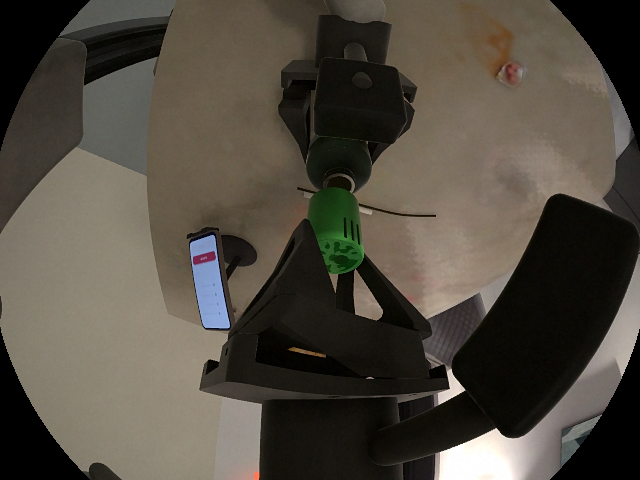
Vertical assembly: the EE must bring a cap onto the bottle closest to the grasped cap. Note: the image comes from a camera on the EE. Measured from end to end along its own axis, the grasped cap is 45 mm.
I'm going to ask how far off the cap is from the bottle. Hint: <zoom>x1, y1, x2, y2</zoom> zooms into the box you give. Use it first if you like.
<zoom>250, 130, 400, 280</zoom>
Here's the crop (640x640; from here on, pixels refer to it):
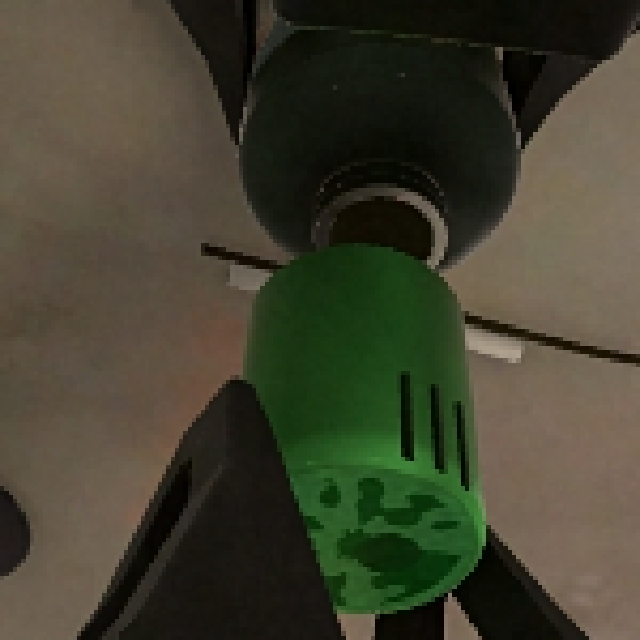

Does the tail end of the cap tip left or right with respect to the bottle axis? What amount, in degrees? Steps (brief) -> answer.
Leading end at (355, 330)
30 mm back along its center line: (355, 464)
If it were straight, that would be at (353, 464)
The difference has a component of 1.7 px right
At about 6.77 px/mm, that's 1.7 / 6.77 = 0.3 mm
Its tail end leans asin(0.3 / 30) = 1° that way, so its leading end points left
Final answer: right, 1°

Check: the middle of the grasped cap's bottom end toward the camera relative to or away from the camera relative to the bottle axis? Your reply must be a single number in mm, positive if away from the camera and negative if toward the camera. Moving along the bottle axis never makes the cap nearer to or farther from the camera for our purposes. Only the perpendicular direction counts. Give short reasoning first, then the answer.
Leading end at (355, 330), bottle at (380, 243)
Gap along the axis ≈ 27.6 mm
Pushed straight on, it lands at (357, 235)
Its miss has a component of 7.9 px toward the camera
Scale that way ≈ 4.22 px/mm
Offset = 7.9 / 4.22 = 1.9 mm
Final answer: -1.9

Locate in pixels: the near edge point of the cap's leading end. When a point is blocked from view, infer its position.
(354, 242)

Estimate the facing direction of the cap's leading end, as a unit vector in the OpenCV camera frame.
[0.05, -0.76, 0.65]
